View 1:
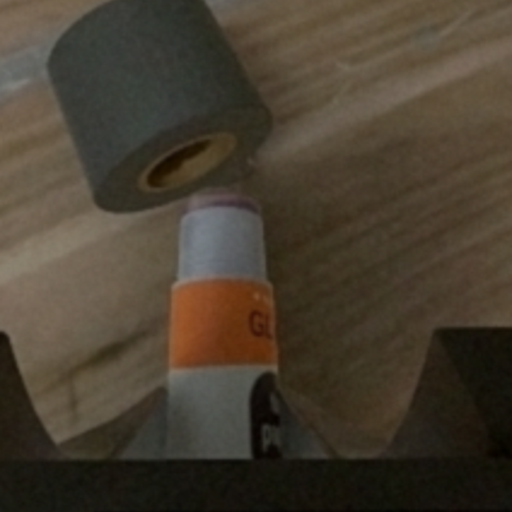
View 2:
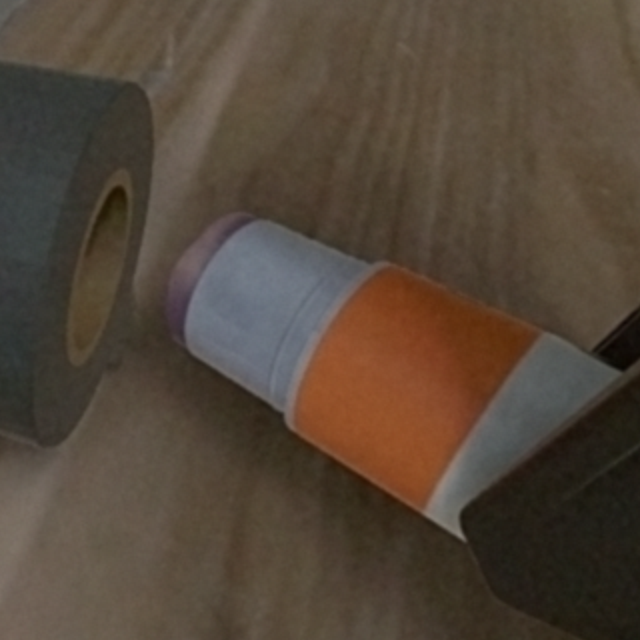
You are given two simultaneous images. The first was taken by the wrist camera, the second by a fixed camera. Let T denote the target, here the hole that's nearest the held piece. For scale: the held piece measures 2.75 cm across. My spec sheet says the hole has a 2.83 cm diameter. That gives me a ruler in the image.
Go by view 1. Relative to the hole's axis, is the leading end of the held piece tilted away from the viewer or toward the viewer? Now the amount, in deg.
Away, 9°

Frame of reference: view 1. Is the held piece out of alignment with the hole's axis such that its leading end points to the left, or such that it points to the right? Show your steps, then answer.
Leading end at [220, 203]
50 mm back along its center line: [223, 396]
If it were straight, that would be at [305, 376]
The difference has a component of 82.3 px to the left
At about 4.01 px/mm, that's 82.3 / 4.01 = 20.5 mm
Its back end leans asin(20.5 / 50) = 24° that way, so its leading end points to the right
So: Right

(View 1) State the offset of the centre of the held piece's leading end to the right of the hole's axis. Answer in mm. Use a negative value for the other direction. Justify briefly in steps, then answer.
Leading end at [220, 203], hole at [188, 163]
Gap along the axis ≈ 16.2 mm
Pushed straight in, it lands at [198, 158]
Its miss has a component of 11.4 px to the right
Scale that way ≈ 3.19 px/mm
Offset = 11.4 / 3.19 = 3.6 mm
So: 3.6
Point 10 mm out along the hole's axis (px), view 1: [201, 191]
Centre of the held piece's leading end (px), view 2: [204, 274]
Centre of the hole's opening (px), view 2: [102, 268]
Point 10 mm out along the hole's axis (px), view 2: [161, 282]
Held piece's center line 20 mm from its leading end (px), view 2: [315, 333]
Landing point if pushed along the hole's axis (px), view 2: [108, 251]
